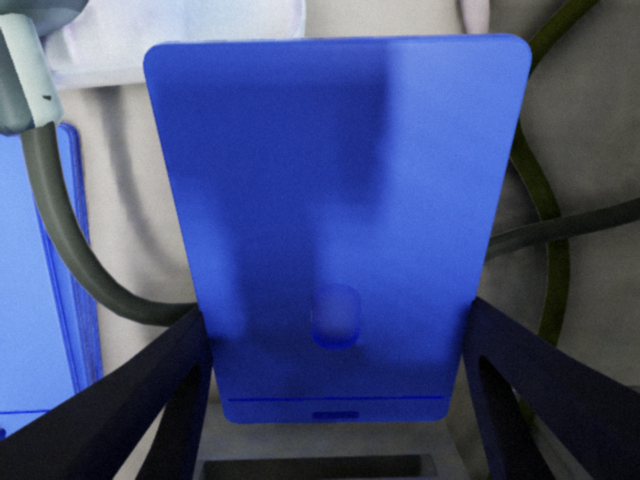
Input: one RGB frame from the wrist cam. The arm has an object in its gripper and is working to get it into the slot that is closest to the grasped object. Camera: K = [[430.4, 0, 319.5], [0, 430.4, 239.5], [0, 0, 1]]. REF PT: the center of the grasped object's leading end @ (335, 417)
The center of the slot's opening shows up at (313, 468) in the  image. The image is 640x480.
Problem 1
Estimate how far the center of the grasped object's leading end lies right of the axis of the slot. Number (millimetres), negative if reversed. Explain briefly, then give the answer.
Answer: Leading end at (335, 417), slot at (313, 468)
Gap along the axis ≈ 19.8 mm
Pushed straight in, it lands at (335, 469)
Its miss has a component of 22.0 px right
Scale that way ≈ 3.04 px/mm
Offset = 22.0 / 3.04 = 7.2 mm
=> +7.2
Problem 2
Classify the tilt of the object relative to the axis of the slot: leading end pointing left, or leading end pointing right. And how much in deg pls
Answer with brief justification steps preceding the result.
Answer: Leading end at (335, 417)
50 mm back along its center line: (335, 298)
If it were straight, that would be at (335, 267)
The difference has a component of 1.4 px left
At about 3.72 px/mm, that's 1.4 / 3.72 = 0.4 mm
Its rear end leans asin(0.4 / 50) = 0° that way
=> 0°
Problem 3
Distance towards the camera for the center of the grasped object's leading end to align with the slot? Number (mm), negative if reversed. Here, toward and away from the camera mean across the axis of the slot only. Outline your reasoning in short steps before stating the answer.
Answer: Leading end at (335, 417), slot at (313, 468)
Gap along the axis ≈ 19.8 mm
Pushed straight in, it lands at (335, 469)
Its miss has a component of 0.9 px towards the camera
Scale that way ≈ 2.35 px/mm
Offset = 0.9 / 2.35 = 0.4 mm
=> -0.4
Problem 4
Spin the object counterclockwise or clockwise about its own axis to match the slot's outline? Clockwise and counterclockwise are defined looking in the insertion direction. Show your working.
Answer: Across its leading end, its midline runs from (233, 418) to (437, 416)
Matched to the slot, that would run from (233, 421) to (437, 413)
So it's rolled about 2° clockwise
=> counterclockwise
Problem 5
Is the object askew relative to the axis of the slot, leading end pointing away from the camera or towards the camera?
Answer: away
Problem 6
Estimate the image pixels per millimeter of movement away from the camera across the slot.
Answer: 2.3
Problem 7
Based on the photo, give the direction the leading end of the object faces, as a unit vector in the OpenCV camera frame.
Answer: [0.02, 0.83, 0.56]
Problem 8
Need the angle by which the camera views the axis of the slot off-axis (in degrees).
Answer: 47°
